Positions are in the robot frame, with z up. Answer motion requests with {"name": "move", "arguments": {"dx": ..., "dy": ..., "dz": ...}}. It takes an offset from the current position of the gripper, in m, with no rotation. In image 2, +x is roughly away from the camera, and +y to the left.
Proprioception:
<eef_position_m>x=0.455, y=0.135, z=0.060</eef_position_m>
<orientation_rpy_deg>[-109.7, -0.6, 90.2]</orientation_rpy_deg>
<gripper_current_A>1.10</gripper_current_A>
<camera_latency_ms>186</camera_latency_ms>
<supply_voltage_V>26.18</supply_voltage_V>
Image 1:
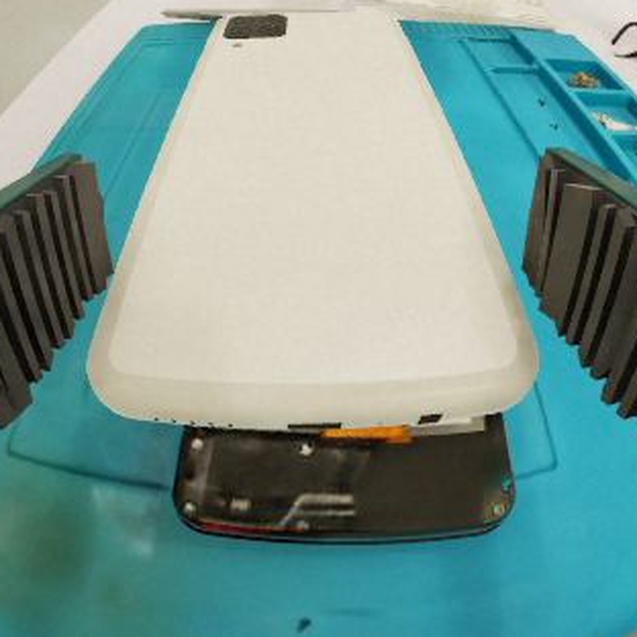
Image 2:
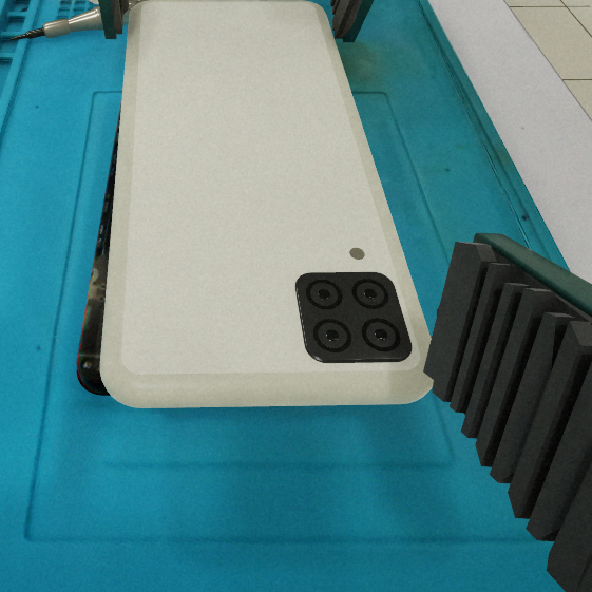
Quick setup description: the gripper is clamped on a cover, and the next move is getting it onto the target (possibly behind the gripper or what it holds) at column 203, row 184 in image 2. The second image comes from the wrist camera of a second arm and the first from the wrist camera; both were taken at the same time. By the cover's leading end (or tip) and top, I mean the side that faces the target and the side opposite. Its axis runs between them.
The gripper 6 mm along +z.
{"name": "move", "arguments": {"dx": 0.000, "dy": 0.000, "dz": 0.006}}
